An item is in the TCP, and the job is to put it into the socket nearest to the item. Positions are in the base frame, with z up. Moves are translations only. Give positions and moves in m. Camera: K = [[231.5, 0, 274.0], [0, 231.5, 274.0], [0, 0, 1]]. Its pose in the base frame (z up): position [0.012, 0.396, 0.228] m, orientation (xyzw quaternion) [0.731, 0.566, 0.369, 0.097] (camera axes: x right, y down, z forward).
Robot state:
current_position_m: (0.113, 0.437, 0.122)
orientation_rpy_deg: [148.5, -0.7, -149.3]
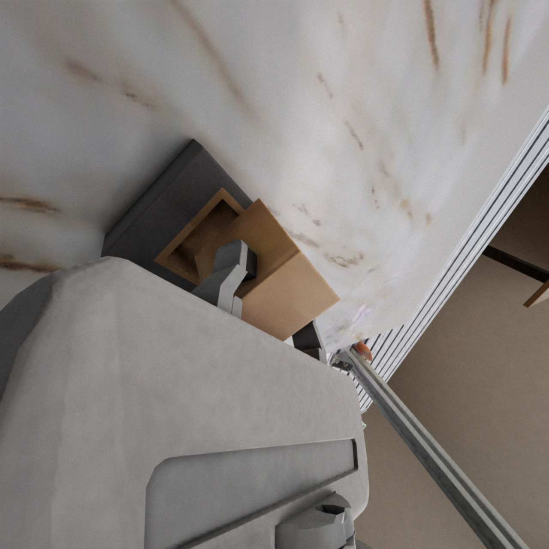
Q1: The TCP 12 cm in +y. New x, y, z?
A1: (0.113, 0.557, 0.122)

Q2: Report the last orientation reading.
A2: [148.5, -0.7, -149.3]
